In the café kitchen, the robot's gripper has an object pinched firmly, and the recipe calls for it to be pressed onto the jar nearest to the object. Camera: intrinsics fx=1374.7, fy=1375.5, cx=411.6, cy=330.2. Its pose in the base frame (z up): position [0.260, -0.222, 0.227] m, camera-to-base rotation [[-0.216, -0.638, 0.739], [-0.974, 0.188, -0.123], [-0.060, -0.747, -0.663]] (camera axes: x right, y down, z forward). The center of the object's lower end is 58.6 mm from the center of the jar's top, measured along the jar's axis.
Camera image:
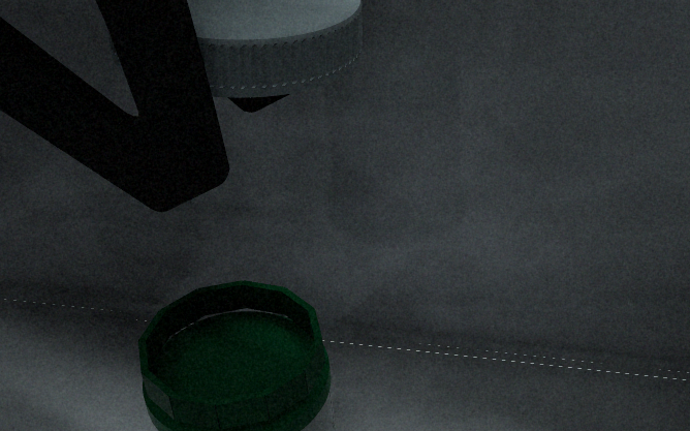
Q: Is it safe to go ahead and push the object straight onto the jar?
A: Not yet. Swing the object's top 8° left and 8° toward the camera, pivoting on its lower end. Shift the object 10.3 mm left and 3.9 mm toward the camera. Then guide it straight on.
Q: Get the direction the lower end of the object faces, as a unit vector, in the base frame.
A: [-0.13, 0.14, -0.98]
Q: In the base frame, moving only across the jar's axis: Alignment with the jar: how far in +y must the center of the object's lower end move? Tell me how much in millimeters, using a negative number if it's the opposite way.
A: 10.4
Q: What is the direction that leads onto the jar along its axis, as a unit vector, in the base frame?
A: [0.00, 0.00, -1.00]
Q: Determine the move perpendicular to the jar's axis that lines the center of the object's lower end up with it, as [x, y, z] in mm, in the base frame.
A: [-3.8, 10.4, 0.0]
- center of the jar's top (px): [229, 339]
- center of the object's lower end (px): [237, 48]
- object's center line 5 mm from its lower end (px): [236, 19]
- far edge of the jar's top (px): [220, 282]
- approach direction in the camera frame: [0.06, 0.75, 0.66]
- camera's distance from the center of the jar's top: 26.3 cm
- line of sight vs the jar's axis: 49°
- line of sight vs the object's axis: 69°
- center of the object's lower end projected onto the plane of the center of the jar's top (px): [281, 317]
